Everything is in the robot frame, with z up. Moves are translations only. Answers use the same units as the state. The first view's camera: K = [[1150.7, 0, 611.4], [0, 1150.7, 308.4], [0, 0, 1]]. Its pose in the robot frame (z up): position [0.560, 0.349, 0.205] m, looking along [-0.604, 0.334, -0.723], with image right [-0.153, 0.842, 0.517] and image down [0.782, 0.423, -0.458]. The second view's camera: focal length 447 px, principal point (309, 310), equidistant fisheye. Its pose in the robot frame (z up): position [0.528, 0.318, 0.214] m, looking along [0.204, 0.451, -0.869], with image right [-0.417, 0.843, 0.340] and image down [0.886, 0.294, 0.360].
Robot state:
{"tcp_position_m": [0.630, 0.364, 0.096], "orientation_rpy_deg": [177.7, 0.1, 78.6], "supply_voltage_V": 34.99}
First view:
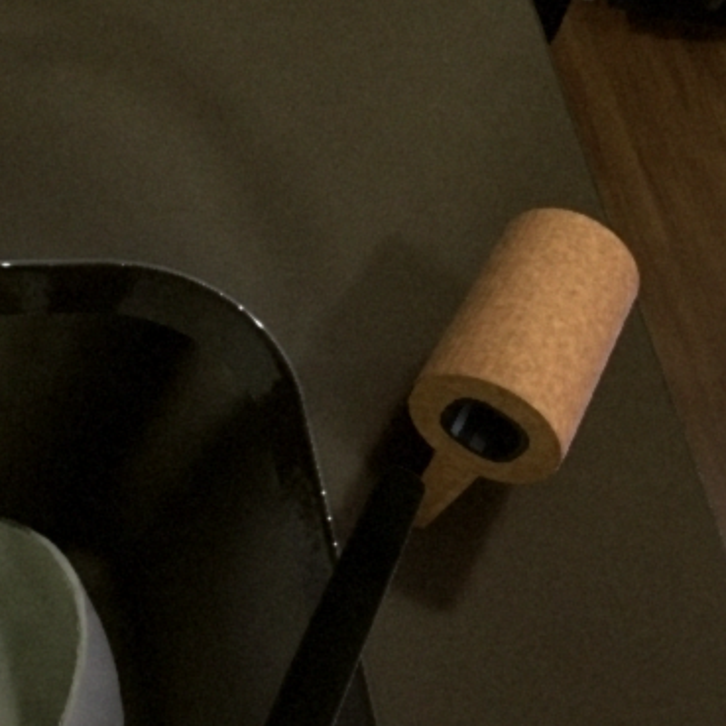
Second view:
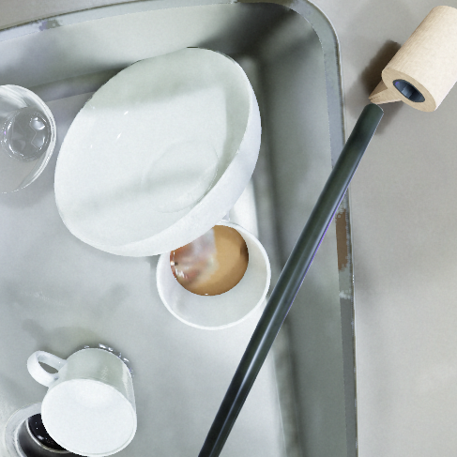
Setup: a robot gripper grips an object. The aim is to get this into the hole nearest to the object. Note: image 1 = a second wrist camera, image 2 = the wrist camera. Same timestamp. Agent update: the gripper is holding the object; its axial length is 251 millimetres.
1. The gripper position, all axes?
[0.630, 0.364, 0.096]
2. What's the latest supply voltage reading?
34.99 V
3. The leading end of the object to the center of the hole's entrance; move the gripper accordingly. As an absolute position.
[0.614, 0.376, 0.094]
